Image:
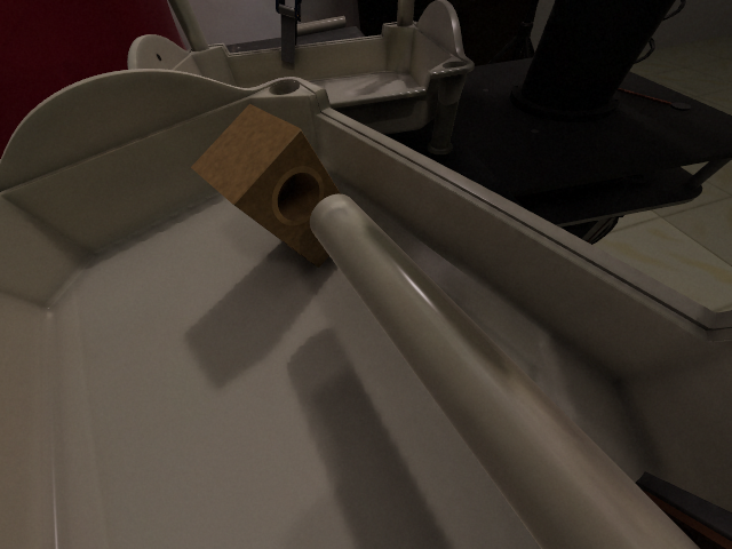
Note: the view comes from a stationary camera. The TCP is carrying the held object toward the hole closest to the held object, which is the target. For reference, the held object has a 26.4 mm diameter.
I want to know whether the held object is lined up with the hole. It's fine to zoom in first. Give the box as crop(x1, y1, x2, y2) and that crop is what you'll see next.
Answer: crop(200, 60, 570, 430)
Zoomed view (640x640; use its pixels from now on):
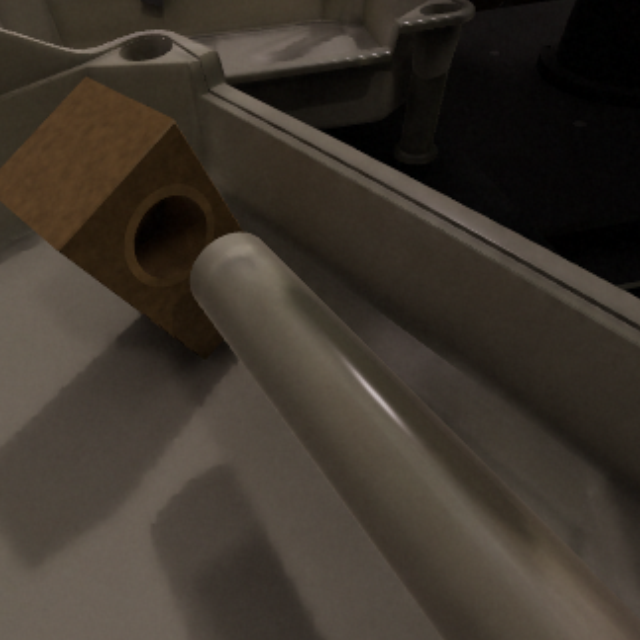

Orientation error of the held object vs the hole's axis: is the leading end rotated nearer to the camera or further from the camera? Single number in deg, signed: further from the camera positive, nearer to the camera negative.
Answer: 9

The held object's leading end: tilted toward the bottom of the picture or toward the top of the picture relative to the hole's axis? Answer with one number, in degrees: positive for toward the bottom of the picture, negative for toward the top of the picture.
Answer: -11

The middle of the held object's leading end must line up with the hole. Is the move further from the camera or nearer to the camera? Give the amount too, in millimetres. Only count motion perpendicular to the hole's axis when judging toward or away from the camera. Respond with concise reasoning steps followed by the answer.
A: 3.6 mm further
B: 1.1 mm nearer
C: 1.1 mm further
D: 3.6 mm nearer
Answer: Leading end at x=230, y=272, hole at x=172, y=238
Gap along the axis ≈ 23.6 mm
Pushed straight in, it lands at x=182, y=240
Its miss has a component of 8.7 px further from the camera
Scale that way ≈ 2.44 px/mm
Offset = 8.7 / 2.44 = 3.6 mm
Answer: D

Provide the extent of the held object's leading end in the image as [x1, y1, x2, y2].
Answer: [189, 231, 268, 309]

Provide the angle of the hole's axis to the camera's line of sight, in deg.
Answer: 43°

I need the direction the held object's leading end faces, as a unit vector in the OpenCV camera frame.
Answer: [-0.53, -0.66, 0.53]

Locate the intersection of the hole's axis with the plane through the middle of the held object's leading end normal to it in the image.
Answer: x=221, y=272
